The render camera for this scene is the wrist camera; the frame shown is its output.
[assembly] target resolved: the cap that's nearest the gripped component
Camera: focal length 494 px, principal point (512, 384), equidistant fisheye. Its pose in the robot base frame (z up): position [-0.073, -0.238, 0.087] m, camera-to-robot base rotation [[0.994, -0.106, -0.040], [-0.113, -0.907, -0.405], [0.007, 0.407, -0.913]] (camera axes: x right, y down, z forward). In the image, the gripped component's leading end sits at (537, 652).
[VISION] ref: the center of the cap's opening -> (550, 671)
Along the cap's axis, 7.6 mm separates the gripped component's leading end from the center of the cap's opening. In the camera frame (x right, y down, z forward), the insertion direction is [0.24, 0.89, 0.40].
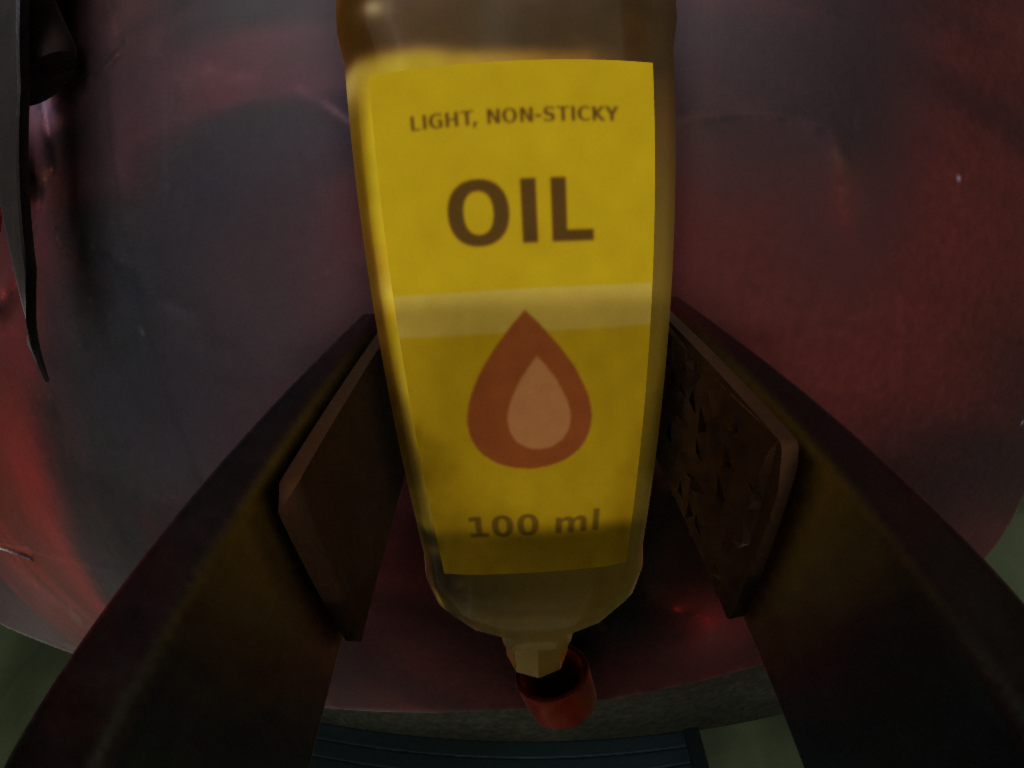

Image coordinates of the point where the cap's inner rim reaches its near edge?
(560, 695)
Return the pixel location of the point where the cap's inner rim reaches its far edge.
(541, 647)
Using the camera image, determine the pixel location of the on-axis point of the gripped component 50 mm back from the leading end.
(531, 518)
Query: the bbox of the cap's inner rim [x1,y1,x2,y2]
[519, 645, 582, 697]
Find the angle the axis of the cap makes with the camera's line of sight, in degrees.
33°
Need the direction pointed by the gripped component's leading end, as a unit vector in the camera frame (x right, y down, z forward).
[0.05, 0.88, 0.46]
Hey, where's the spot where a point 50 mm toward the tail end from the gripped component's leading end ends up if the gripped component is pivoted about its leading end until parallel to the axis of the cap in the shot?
(484, 513)
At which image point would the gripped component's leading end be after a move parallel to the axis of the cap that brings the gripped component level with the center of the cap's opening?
(542, 667)
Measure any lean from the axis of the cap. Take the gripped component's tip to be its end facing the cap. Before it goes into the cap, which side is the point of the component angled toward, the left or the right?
It's angled toward the left.
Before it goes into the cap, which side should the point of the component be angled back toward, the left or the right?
It should be angled back toward the right.
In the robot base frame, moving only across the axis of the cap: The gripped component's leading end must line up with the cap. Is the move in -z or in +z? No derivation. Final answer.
+z
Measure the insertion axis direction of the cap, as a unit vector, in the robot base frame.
[0.13, -0.99, 0.00]
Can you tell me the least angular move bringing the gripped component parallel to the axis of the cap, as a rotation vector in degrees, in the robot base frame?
[-4, 0, 11]
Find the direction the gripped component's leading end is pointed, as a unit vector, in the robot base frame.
[-0.06, -1.00, -0.06]
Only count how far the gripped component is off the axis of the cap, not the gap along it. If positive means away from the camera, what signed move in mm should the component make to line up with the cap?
-2.1 mm
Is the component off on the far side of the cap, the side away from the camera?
Yes
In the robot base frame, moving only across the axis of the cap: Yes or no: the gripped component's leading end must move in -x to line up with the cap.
No
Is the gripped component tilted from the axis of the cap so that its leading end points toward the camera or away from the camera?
Away
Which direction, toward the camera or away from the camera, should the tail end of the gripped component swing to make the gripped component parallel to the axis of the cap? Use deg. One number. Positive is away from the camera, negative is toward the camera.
6
